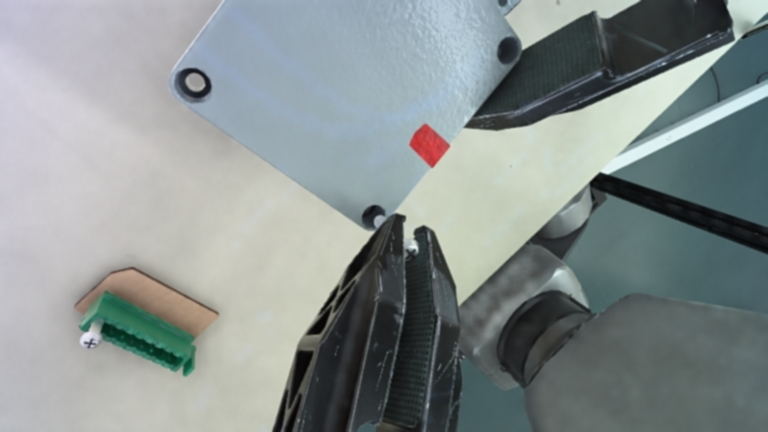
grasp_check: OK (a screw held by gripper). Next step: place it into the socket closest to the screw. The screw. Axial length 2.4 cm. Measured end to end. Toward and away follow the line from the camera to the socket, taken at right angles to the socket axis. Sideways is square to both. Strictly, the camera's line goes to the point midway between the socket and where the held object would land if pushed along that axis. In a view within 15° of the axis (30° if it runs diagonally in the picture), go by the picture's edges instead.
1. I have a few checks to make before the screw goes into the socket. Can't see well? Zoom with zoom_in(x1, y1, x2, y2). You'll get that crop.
zoom_in(320, 160, 420, 260)
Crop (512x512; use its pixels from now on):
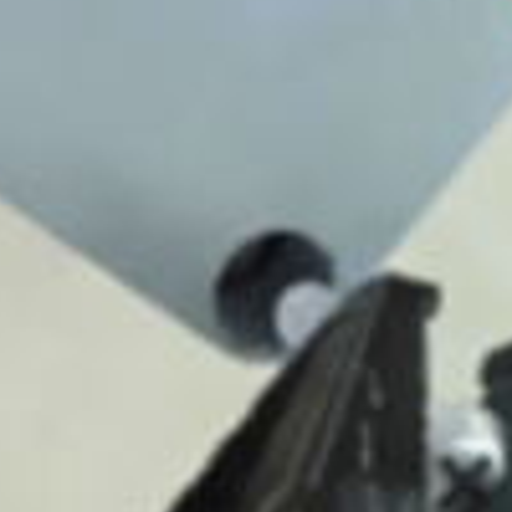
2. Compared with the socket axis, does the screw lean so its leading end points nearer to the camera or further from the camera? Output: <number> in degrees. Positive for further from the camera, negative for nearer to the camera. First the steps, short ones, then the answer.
If it were straight, the screw would be seen about 32° from end-on
It's seen about 32° from end-on
Its tail end leans 32 - 32 = 0°
Final answer: 0
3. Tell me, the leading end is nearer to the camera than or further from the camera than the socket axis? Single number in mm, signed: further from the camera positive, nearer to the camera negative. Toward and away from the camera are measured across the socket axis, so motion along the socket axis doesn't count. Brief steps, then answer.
Leading end at (301, 308), socket at (275, 291)
Gap along the axis ≈ 1.0 mm
Pushed straight in, it lands at (295, 301)
Its miss has a component of 21.9 px further from the camera
Scale that way ≈ 13.24 px/mm
Offset = 21.9 / 13.24 = 1.7 mm
Final answer: 1.7
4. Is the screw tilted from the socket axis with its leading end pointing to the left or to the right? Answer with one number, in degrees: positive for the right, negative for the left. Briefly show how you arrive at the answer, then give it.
Leading end at (301, 308)
20 mm back along its center line: (433, 448)
If it were straight, that would be at (435, 445)
The difference has a component of 3.5 px to the left
At about 17.96 px/mm, that's 3.5 / 17.96 = 0.2 mm
Its tail end leans asin(0.2 / 20) = 1° that way, so its leading end points to the right
Final answer: 1
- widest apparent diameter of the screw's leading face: 66 px
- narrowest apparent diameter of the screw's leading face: 55 px
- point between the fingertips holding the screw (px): (464, 318)
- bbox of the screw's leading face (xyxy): [270, 277, 332, 338]
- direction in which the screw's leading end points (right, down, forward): [-0.38, -0.38, 0.84]
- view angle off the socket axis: 31°
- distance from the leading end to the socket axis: 1.7 mm
